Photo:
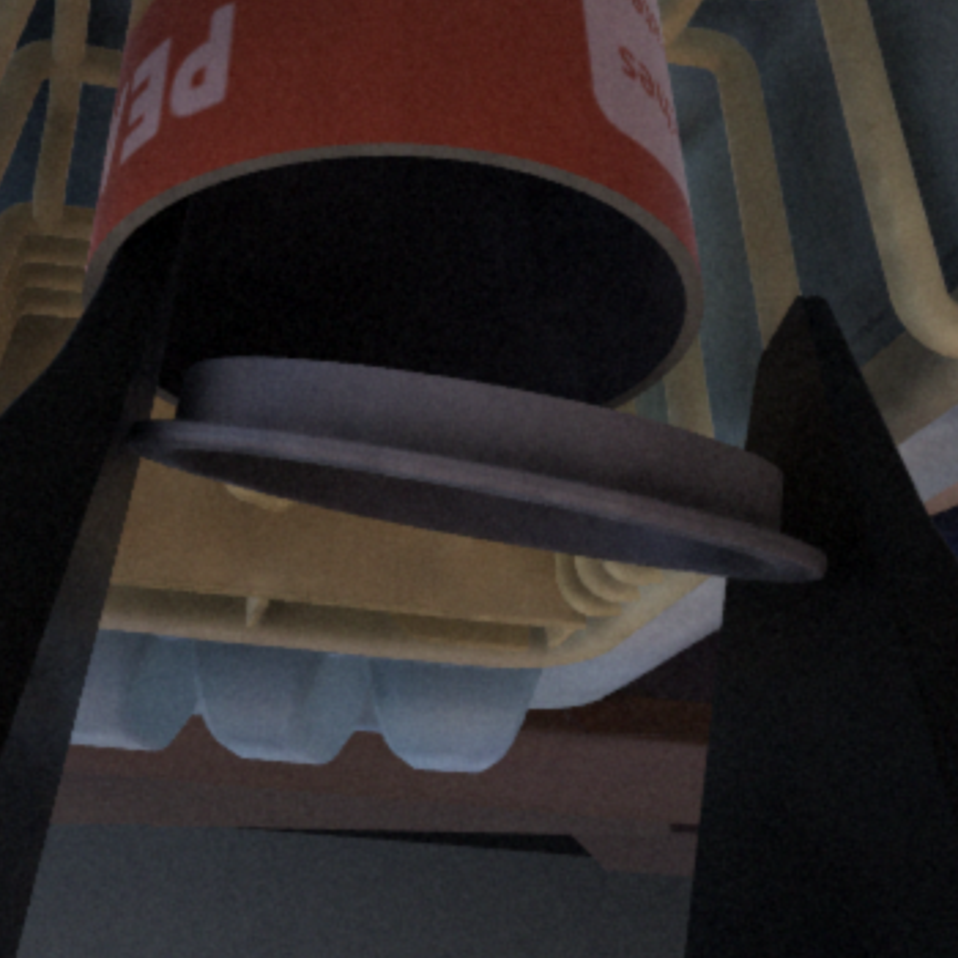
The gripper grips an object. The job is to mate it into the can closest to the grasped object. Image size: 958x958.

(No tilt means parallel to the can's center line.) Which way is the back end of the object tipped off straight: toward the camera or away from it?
The back end is tipped away from the camera.
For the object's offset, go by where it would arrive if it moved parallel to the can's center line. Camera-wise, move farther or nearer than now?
Nearer
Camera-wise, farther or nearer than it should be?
Farther
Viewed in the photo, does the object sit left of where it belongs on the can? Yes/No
No
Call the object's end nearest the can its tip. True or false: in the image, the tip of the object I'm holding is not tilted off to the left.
True
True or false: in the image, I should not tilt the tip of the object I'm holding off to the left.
False
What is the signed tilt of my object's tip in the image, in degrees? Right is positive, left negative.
10°
